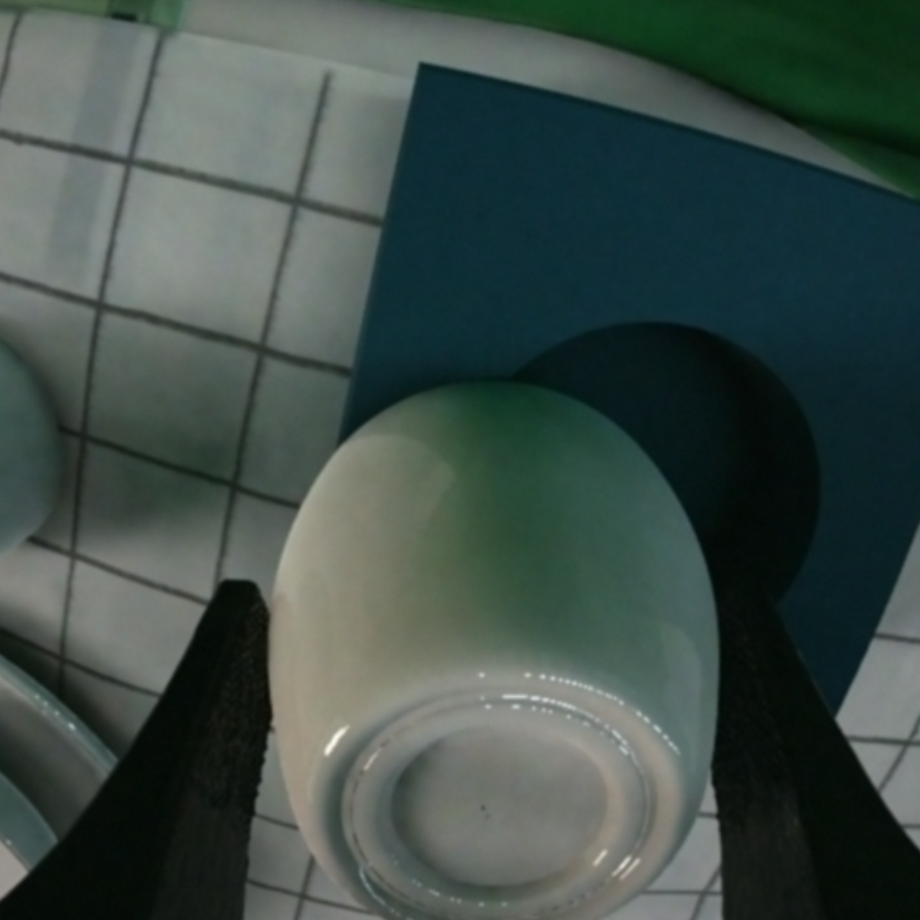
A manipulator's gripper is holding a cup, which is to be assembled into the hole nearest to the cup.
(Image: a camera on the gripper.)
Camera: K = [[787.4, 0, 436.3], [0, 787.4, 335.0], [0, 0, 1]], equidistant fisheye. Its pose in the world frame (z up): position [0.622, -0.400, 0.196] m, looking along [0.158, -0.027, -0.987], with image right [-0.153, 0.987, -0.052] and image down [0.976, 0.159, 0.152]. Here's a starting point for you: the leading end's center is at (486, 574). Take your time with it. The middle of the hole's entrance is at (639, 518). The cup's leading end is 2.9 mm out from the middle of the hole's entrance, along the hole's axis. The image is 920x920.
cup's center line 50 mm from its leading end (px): (493, 707)
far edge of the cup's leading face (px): (531, 732)
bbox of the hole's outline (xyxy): [443, 321, 819, 681]
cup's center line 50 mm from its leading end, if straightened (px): (489, 731)

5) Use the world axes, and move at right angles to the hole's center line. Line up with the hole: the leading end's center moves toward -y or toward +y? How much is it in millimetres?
+y, 27.5 mm

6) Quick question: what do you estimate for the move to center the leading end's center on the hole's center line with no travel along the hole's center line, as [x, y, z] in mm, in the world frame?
[-14.8, 27.5, 0.0]

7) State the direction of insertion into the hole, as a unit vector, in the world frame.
[0.00, 0.00, -1.00]

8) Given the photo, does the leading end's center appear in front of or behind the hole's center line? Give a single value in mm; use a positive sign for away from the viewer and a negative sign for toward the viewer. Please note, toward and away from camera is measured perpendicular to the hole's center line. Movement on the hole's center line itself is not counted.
2.2

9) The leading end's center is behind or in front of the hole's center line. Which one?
behind

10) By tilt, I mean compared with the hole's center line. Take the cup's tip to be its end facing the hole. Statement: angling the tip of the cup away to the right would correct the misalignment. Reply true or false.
true

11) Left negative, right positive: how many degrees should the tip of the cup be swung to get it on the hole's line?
2°

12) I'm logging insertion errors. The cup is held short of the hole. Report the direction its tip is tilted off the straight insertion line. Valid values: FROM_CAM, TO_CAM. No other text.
FROM_CAM

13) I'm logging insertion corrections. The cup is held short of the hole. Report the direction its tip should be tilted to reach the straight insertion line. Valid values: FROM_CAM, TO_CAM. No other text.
TO_CAM

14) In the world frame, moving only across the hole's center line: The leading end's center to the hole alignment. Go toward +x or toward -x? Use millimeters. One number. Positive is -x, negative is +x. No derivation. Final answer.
14.8
